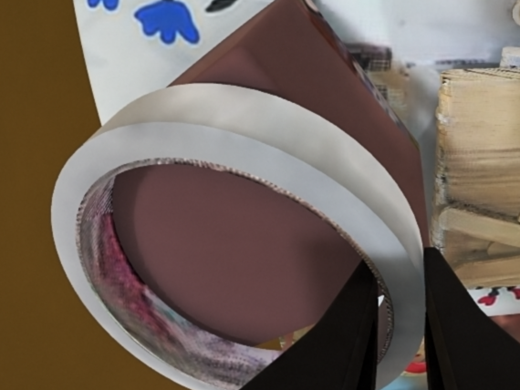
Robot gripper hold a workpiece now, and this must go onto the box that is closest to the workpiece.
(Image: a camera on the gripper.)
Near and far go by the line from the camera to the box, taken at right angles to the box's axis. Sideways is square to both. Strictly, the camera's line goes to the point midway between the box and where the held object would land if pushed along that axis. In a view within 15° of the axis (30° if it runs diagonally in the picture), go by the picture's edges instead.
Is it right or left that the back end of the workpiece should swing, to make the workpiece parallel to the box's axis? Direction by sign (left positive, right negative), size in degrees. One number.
-1
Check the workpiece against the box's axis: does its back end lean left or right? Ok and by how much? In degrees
1° left
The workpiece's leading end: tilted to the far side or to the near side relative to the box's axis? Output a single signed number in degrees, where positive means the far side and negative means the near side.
0
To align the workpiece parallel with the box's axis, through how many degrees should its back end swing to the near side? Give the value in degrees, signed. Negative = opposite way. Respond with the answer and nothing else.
0
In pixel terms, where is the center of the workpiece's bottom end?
(242, 259)
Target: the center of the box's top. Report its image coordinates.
(226, 246)
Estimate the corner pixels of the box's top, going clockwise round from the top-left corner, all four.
(55, 204), (237, 48), (434, 275), (229, 357)
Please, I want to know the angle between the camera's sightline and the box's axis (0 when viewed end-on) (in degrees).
47
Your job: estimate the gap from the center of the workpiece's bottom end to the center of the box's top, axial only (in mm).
2.5
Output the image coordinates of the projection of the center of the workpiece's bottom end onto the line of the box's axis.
(223, 253)
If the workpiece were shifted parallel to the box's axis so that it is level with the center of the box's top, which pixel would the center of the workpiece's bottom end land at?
(244, 253)
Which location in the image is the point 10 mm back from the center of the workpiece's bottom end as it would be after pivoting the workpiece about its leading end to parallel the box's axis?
(233, 286)
